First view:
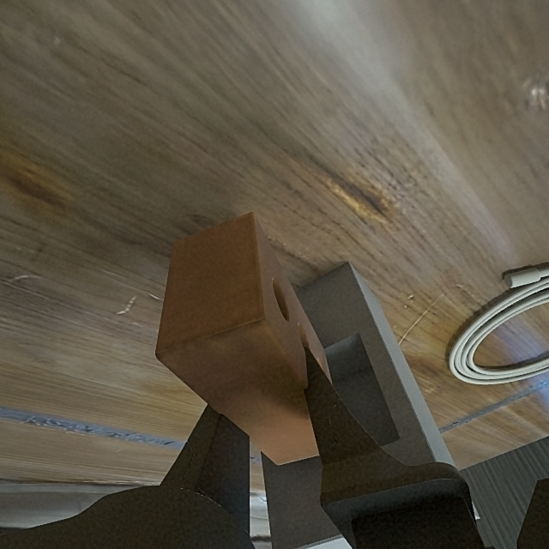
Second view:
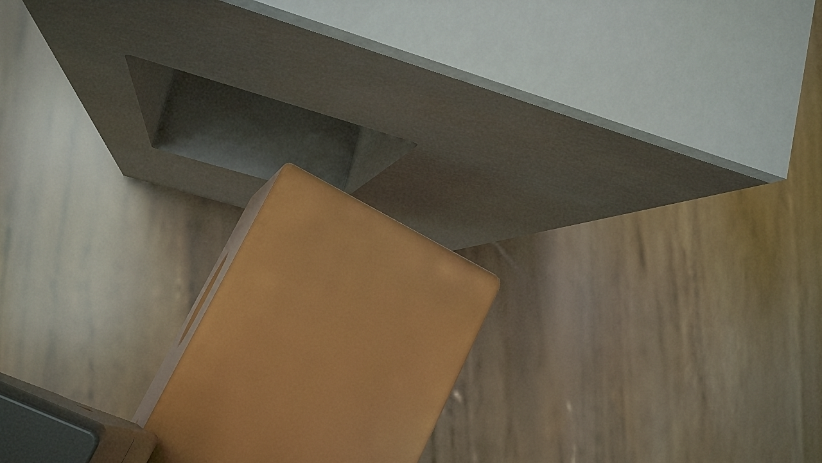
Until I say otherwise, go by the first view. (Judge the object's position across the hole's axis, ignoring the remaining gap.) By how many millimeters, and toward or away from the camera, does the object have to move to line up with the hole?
11.6 mm toward the camera.

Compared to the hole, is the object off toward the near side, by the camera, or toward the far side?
Toward the far side, 11.6 mm.

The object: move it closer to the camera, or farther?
Closer

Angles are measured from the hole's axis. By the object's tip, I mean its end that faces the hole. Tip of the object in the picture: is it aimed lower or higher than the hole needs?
lower

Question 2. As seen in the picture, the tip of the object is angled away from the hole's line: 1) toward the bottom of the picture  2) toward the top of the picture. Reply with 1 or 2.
1

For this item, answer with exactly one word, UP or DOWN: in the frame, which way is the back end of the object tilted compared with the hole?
UP

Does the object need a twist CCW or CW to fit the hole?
It needs a 2° twist CCW.

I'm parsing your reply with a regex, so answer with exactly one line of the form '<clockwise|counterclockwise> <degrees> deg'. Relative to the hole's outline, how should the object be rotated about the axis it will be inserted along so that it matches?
counterclockwise 2 deg

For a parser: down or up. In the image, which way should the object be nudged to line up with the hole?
up

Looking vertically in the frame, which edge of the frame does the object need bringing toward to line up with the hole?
The top edge

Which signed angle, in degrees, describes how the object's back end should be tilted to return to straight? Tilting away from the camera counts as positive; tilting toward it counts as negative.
+6°
